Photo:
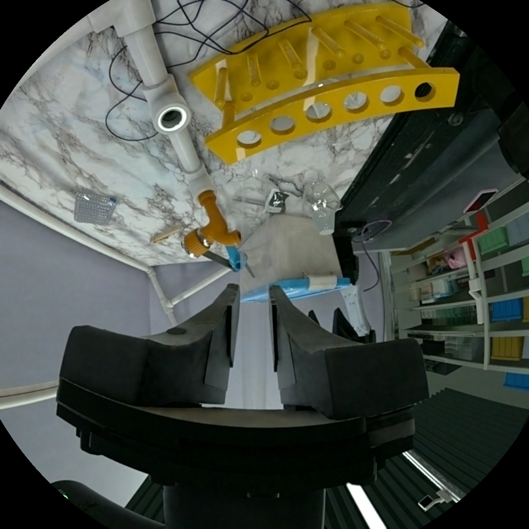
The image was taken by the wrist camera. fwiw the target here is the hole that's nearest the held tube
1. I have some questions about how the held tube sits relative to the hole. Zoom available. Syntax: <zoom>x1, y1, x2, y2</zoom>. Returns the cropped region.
<zoom>160, 100, 320, 260</zoom>
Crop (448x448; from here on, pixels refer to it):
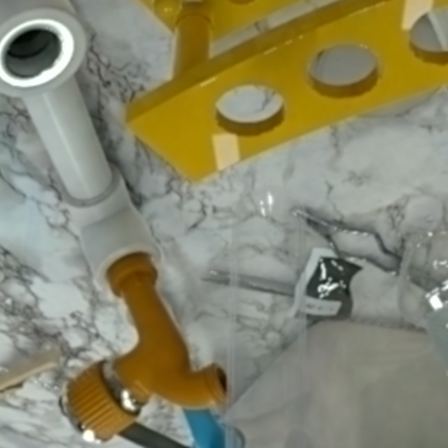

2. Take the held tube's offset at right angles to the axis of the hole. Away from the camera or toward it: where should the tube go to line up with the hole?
Away from it

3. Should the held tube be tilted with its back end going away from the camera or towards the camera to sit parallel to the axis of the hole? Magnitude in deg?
towards, 12°

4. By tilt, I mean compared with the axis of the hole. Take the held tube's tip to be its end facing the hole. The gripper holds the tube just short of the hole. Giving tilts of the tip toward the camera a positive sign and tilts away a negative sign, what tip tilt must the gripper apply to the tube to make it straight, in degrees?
-12°

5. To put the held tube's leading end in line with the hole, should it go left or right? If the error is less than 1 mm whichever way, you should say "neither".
left

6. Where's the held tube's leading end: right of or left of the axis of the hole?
right
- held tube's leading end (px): (270, 189)
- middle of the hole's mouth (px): (250, 112)
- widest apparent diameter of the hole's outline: 71 px
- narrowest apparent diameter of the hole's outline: 49 px
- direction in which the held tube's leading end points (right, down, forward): [0.01, -1.00, 0.03]
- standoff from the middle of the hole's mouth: 36 mm
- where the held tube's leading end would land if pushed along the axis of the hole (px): (262, 103)
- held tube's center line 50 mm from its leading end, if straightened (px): (285, 354)
